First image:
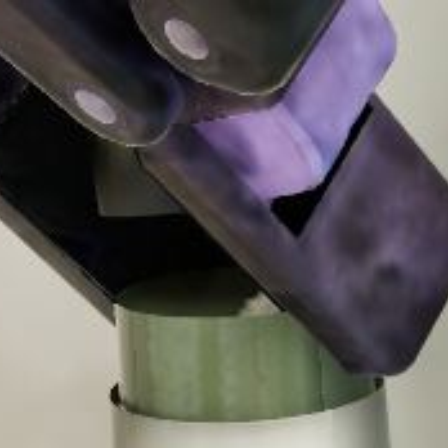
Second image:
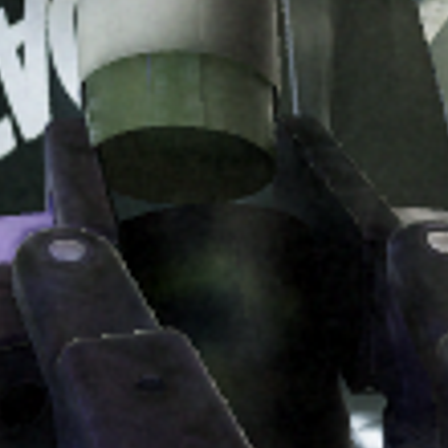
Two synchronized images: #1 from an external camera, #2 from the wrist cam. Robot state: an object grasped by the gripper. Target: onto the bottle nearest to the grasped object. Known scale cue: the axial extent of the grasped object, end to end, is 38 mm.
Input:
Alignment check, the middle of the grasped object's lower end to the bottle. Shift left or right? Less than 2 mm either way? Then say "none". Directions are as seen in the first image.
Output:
none
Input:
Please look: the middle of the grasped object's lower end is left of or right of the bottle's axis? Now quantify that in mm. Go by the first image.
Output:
right, 0.6 mm
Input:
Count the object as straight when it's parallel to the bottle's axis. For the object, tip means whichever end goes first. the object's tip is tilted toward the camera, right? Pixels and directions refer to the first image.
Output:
yes
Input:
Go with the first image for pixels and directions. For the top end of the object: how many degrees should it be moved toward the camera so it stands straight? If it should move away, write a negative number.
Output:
+4°
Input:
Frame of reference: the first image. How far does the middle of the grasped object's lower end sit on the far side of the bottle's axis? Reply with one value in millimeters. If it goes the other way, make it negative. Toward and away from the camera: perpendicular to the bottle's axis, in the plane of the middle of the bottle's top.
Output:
+4.5
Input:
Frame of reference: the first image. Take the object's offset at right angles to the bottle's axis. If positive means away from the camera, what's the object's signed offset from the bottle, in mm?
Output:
+4.5 mm
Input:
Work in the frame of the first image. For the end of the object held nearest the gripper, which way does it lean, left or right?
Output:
left
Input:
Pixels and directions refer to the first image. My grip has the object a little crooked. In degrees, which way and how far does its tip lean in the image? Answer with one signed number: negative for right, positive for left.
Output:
-4°
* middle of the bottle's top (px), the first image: (240,289)
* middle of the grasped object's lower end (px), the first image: (239,194)
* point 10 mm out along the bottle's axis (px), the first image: (234,196)
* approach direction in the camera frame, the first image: [0.06, 0.95, 0.30]
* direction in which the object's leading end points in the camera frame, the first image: [0.13, 0.96, 0.23]
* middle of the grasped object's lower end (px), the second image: (200,246)
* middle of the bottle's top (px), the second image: (179,168)
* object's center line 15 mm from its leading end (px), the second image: (217,364)
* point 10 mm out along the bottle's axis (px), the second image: (181,238)
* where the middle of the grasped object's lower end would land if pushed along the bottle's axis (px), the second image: (198,179)
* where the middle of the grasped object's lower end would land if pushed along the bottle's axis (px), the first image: (245,281)
